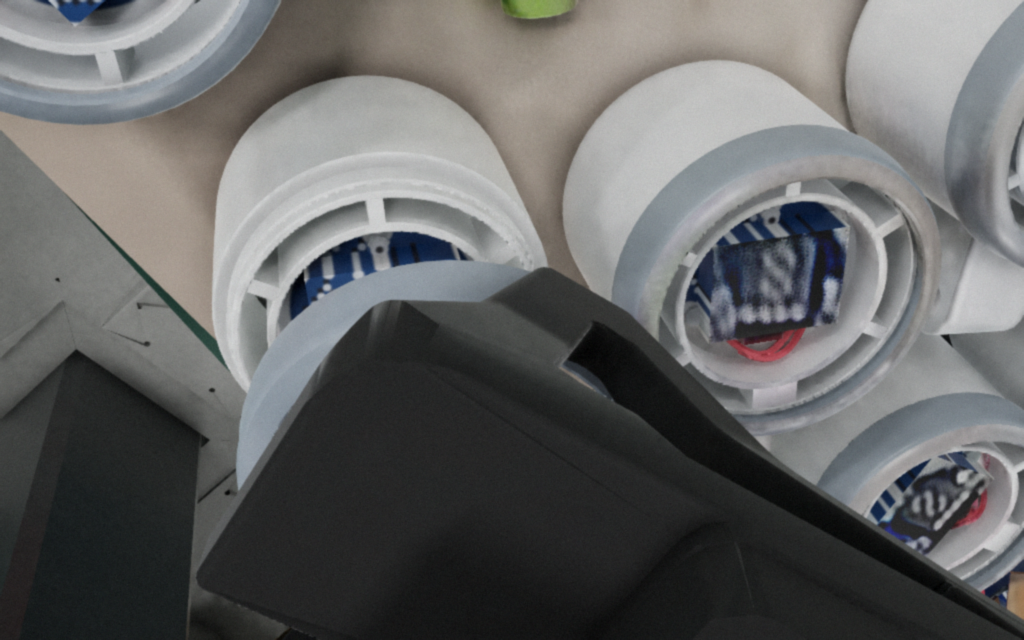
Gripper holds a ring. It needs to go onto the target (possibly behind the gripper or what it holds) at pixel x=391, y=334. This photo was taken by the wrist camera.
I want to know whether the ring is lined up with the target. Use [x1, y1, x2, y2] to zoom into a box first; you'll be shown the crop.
[60, 20, 680, 640]
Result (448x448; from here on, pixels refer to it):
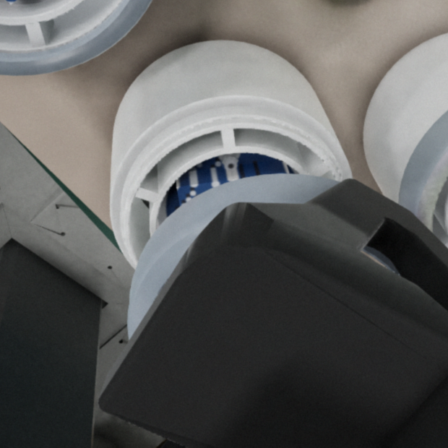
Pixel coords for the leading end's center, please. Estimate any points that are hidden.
(287, 308)
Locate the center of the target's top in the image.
(239, 227)
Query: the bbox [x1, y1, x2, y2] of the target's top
[123, 123, 349, 316]
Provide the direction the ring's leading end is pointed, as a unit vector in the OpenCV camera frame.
[-0.02, -0.50, 0.86]
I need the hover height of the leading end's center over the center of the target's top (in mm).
30.9 mm
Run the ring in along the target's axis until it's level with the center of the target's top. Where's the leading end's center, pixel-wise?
(264, 226)
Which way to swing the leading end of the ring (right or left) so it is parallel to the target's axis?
Left
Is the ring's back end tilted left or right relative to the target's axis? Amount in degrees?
Left, 10°
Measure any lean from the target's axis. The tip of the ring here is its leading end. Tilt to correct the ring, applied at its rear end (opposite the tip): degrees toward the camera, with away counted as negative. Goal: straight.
-3°
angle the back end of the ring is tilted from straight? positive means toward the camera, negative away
+3°
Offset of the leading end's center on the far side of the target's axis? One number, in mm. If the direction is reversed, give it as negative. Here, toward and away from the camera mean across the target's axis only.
1.5
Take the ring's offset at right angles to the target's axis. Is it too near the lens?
No
